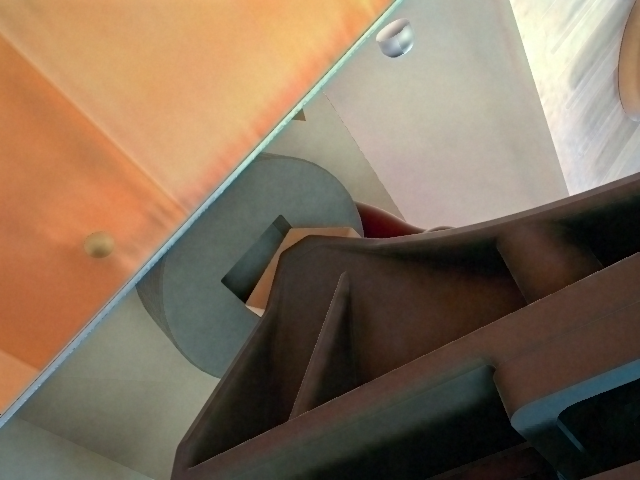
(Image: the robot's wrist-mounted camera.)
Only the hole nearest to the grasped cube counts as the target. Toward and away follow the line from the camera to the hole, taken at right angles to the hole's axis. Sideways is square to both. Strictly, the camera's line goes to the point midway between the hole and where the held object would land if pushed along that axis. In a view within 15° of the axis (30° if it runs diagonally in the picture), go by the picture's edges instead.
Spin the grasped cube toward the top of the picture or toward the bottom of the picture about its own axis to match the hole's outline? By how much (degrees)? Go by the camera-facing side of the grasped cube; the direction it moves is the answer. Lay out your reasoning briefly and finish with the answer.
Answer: Across its leading end, its midline runs from [276, 329] to [318, 253]
Matched to the hole, that would run from [274, 326] to [321, 255]
So it's rolled about 5° toward the bottom of the picture
Answer: 5 degrees up

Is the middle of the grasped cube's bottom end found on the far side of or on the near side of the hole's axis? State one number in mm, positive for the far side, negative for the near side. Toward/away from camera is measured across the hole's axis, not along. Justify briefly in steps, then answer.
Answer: Leading end at [298, 290], hole at [277, 274]
Gap along the axis ≈ 11.3 mm
Pushed straight in, it lands at [281, 279]
Its miss has a component of 6.0 px to the far side
Scale that way ≈ 2.33 px/mm
Offset = 6.0 / 2.33 = 2.6 mm
Answer: +2.6

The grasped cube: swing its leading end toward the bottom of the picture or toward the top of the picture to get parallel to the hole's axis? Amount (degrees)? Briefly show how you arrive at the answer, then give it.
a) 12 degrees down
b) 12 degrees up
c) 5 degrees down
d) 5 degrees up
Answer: Leading end at [298, 290]
10 mm back along its center line: [317, 292]
If it were straight, that would be at [316, 299]
The difference has a component of 6.9 px toward the top of the picture
At about 3.21 px/mm, that's 6.9 / 3.21 = 2.1 mm
Its back end leans asin(2.1 / 10) = 12° that way, so its leading end points toward the bottom of the picture
Answer: b

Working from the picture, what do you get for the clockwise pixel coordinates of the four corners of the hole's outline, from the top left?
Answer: [280, 213], [326, 268], [274, 331], [219, 281]

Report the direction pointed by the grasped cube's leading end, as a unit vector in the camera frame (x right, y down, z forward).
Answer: [-0.63, -0.01, 0.78]

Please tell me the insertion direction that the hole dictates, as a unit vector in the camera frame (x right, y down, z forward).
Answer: [-0.58, -0.23, 0.78]
